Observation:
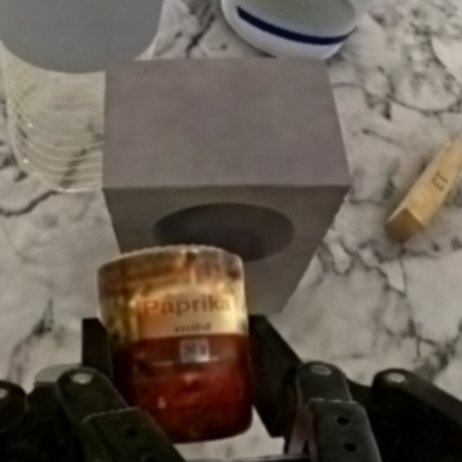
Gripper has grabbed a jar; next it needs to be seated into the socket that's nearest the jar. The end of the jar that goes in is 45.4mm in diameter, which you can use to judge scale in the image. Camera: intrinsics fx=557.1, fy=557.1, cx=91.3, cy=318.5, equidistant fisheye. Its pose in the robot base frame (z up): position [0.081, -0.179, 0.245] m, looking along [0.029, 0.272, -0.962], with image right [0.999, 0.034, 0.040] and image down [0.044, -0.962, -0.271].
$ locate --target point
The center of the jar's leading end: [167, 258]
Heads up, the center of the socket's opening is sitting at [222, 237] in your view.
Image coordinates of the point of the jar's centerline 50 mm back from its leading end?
[181, 422]
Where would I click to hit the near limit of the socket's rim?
[225, 202]
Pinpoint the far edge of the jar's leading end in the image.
[170, 271]
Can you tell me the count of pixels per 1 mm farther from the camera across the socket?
1.3
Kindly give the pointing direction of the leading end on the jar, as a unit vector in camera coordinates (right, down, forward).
[-0.07, -0.99, 0.13]
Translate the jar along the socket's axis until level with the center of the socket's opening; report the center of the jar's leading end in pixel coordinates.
[167, 237]
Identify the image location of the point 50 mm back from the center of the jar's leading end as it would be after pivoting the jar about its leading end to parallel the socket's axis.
[167, 422]
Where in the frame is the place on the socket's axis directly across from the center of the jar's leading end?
[224, 258]
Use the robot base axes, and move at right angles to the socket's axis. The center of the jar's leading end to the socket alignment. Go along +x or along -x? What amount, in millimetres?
+x, 17.2 mm
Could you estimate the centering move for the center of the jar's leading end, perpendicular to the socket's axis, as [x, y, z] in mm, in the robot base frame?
[17.2, 0.0, 2.9]
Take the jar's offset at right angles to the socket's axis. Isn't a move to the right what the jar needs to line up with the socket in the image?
Yes
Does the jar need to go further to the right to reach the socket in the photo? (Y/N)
Y
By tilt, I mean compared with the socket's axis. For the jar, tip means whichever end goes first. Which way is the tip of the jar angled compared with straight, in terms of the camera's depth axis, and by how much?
Toward the camera, 9.0°
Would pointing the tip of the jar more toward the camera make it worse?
Yes
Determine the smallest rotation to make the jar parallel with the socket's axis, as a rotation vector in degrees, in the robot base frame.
[-8, 0, -6]
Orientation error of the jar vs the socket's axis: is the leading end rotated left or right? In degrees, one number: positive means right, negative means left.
-4.3
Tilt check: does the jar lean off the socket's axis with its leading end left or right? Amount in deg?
left, 4.3°
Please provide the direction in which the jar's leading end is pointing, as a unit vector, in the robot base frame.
[-0.11, 0.98, 0.14]
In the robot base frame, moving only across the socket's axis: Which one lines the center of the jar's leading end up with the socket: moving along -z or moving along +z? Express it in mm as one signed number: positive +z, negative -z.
2.9
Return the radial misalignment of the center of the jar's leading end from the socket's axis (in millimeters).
17.4 mm
